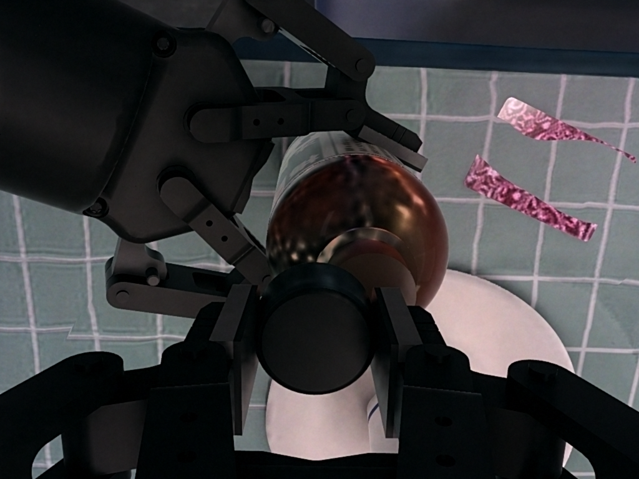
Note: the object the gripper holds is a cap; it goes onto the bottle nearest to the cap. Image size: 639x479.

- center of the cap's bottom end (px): (315, 315)
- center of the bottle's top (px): (371, 296)
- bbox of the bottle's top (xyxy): [325, 252, 416, 338]
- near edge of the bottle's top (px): (364, 253)
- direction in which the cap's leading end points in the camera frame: [-0.01, -0.30, 0.96]

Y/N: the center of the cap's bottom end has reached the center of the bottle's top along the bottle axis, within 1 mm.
no
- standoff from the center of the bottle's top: 0.4 cm
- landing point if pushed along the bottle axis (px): (314, 309)
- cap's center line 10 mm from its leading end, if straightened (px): (315, 331)

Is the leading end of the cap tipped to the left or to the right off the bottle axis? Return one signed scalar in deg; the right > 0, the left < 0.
1

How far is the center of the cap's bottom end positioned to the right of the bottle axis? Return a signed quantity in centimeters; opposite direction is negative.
-1.6

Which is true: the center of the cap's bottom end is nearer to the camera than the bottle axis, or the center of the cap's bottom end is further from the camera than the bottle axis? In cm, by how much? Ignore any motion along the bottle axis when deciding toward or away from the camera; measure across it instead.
0.1 cm further

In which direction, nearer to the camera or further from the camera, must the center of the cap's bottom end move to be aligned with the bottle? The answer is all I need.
nearer
